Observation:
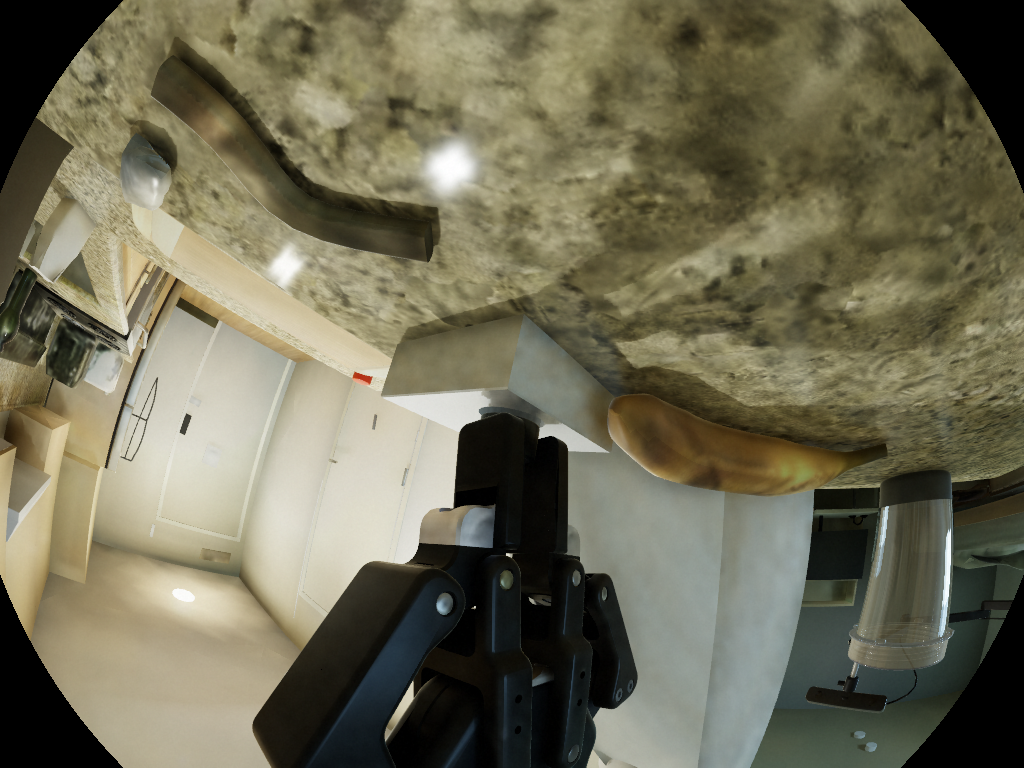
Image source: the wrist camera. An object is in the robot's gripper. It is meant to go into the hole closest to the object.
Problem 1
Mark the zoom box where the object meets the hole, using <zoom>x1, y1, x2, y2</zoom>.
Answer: <zoom>430, 290, 590, 450</zoom>
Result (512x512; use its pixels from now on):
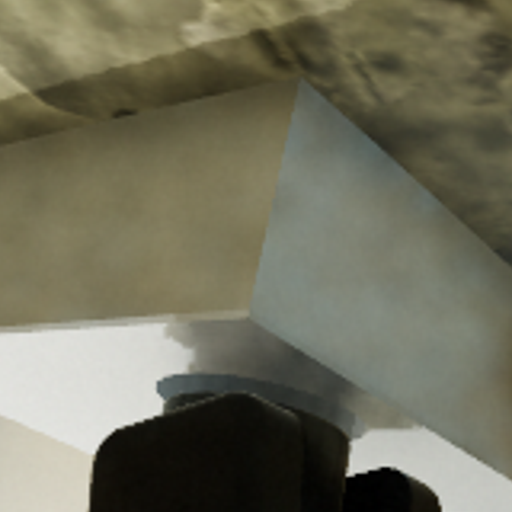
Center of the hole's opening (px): [260, 410]
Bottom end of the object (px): [258, 422]
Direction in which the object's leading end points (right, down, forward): [0.20, -0.92, 0.34]
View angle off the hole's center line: 75 degrees
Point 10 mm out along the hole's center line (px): [241, 498]
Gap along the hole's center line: 3.3 mm
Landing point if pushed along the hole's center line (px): [264, 392]

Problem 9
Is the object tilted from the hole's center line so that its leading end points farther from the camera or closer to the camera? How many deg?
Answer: 0 degrees

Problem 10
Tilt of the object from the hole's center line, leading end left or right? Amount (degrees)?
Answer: 0 degrees

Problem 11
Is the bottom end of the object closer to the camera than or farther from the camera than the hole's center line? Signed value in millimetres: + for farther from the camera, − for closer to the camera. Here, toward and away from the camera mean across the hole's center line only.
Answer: -7.6
